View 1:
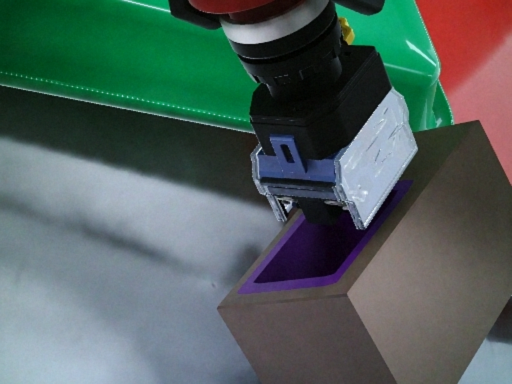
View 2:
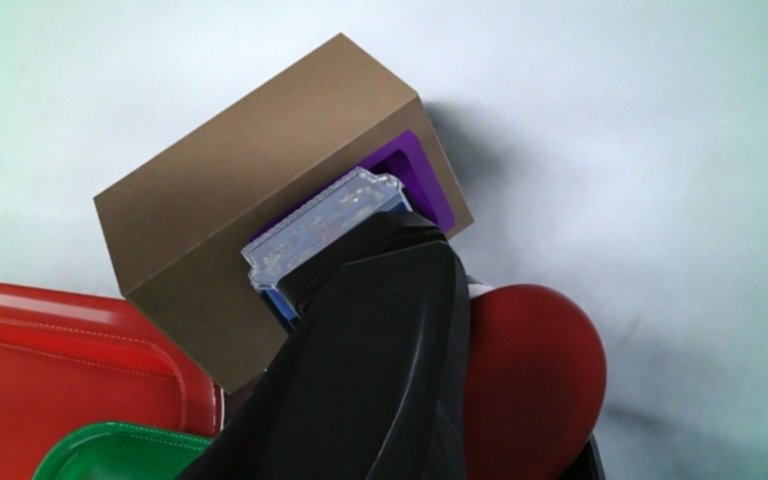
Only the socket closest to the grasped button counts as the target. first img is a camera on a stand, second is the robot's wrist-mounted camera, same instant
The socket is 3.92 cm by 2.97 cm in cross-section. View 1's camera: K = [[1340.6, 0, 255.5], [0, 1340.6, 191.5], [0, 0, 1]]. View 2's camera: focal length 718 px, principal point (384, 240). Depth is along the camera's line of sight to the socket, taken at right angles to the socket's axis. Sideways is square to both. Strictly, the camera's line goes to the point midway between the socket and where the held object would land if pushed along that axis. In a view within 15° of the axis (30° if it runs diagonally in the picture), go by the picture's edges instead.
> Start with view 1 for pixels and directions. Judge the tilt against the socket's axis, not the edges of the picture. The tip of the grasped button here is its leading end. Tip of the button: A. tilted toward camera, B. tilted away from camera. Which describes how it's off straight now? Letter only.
B
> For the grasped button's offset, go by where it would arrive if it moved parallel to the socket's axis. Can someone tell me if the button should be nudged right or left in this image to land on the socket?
It should be nudged left.
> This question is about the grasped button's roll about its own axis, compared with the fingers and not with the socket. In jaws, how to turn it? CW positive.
-7°
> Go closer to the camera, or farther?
Closer.
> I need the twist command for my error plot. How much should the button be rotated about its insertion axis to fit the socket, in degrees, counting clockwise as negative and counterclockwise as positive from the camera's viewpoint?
2°
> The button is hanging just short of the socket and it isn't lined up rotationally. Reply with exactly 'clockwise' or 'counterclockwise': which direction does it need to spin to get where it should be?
counterclockwise
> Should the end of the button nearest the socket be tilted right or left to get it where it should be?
right
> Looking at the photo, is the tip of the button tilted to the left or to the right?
To the left.
